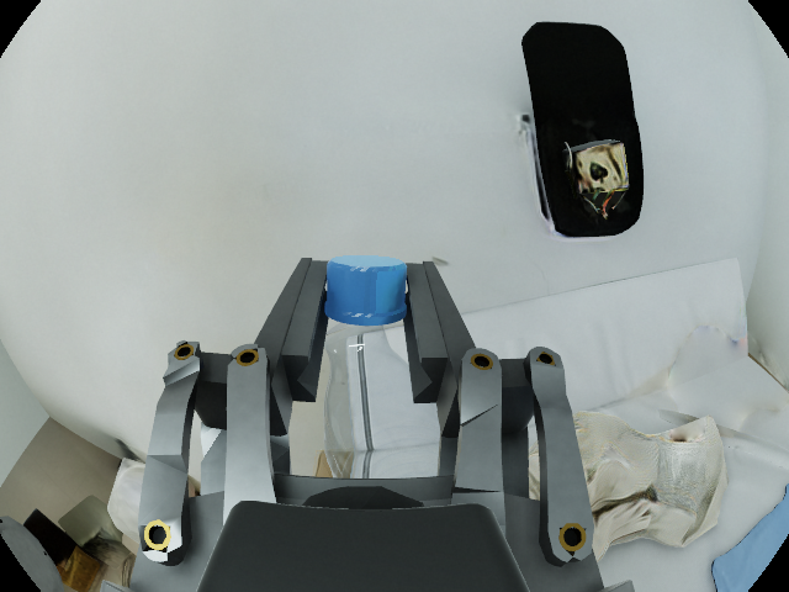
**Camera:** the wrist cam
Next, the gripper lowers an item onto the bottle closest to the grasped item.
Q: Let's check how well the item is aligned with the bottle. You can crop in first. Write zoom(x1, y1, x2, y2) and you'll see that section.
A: zoom(270, 220, 450, 400)
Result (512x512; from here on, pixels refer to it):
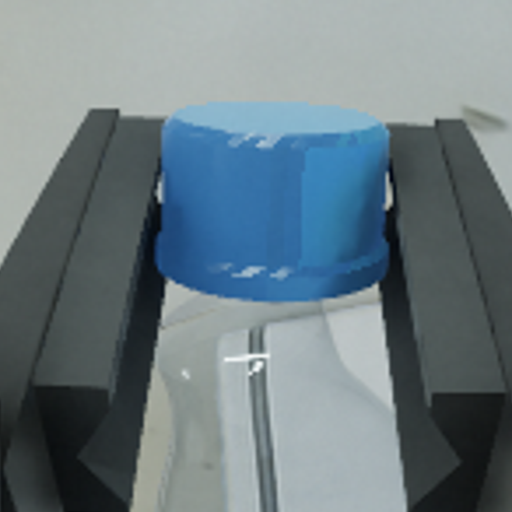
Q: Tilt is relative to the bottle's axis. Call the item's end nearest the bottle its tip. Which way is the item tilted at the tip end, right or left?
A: Left
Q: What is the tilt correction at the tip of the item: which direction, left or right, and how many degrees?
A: Right, 17°
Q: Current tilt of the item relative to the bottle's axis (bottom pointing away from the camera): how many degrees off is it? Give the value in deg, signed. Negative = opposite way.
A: -8
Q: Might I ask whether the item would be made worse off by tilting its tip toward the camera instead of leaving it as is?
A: Yes
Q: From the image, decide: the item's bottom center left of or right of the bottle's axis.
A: Right
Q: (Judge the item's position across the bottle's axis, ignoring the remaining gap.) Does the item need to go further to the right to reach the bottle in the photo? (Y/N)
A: N
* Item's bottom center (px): (271, 261)
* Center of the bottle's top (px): (236, 324)
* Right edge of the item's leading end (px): (383, 260)
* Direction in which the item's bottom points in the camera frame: [-0.05, 0.96, 0.26]
